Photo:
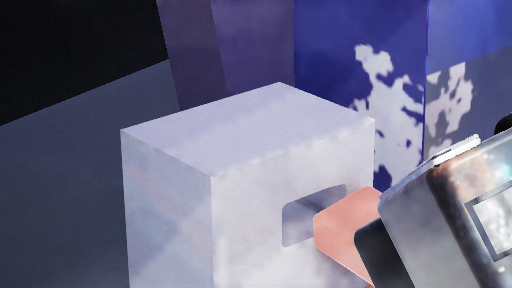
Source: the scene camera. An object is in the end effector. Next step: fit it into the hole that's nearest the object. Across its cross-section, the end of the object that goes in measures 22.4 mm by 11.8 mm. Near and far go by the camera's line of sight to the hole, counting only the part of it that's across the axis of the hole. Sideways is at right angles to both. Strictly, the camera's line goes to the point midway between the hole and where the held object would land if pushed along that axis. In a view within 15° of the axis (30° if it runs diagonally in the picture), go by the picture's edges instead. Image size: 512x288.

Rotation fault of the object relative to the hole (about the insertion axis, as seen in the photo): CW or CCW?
CCW

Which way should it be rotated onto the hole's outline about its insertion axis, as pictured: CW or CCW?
CW

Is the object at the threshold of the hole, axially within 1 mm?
yes

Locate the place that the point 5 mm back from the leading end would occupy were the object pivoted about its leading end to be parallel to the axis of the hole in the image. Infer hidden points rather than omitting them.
[352, 219]

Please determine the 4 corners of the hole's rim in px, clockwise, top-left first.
[281, 205], [346, 180], [345, 223], [281, 250]

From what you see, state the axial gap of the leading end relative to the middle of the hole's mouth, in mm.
1 mm

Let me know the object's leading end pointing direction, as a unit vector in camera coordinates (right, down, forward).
[-0.64, -0.40, 0.65]

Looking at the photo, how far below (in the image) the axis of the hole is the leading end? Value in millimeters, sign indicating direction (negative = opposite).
-4

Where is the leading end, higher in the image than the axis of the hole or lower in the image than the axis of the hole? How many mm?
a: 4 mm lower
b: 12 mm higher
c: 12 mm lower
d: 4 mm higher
d

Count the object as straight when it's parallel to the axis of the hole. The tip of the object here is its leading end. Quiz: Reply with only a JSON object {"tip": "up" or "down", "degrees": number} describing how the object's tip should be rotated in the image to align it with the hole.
{"tip": "down", "degrees": 5}

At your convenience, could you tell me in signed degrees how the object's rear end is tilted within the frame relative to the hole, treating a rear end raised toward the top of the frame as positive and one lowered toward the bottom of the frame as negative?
-5°

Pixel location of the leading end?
[340, 213]

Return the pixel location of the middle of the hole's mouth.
[314, 214]

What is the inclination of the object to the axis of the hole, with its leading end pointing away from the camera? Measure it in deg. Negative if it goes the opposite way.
-4

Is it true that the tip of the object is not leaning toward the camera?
No

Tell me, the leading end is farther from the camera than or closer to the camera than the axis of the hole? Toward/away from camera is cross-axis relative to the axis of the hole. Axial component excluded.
farther

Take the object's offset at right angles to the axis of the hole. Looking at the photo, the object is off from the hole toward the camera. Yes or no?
No
